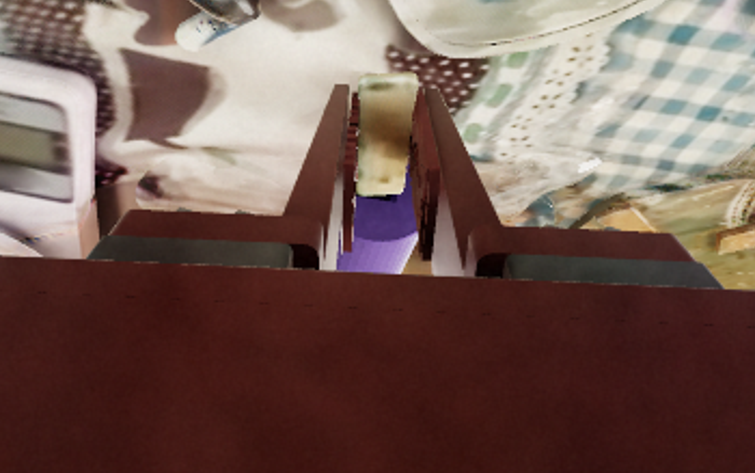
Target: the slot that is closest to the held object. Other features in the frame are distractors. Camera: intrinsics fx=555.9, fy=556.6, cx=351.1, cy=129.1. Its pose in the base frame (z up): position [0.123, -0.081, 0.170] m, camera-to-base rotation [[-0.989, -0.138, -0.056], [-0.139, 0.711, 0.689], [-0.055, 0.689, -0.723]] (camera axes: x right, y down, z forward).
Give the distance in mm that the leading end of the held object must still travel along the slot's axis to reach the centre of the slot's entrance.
9.9 mm
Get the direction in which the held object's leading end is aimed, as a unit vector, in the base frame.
[-0.13, 0.98, 0.16]
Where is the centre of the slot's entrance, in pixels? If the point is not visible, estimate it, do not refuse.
(372, 190)
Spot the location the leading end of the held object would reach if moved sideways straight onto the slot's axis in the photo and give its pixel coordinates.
(379, 169)
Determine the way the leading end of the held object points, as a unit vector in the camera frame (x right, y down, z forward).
[-0.02, 0.82, 0.57]
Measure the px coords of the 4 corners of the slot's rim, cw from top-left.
(347, 178), (397, 187), (397, 202), (346, 194)
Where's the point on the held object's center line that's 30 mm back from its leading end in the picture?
(384, 102)
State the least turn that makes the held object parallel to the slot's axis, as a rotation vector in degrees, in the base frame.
[-9, 1, -11]
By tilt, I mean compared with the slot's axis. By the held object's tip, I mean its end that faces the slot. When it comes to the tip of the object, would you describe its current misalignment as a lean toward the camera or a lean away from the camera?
Toward
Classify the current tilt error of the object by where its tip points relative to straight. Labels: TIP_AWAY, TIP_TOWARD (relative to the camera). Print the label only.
TIP_TOWARD
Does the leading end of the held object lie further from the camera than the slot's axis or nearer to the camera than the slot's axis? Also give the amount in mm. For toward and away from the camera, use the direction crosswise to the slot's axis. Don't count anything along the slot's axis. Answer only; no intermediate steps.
nearer, 8.4 mm
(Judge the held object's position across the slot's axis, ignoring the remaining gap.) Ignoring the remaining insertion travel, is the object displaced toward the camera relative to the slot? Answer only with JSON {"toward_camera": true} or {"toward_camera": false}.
{"toward_camera": true}
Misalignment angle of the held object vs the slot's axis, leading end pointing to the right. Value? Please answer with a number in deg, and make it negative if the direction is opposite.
+13
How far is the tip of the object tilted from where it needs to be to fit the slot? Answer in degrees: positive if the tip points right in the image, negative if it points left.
+13°
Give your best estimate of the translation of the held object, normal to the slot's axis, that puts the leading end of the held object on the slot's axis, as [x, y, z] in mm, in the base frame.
[0.0, 0.0, -8.6]
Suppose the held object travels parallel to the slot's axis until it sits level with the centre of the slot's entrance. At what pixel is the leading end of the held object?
(371, 212)
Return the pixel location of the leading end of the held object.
(378, 192)
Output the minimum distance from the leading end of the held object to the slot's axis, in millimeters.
8.6 mm
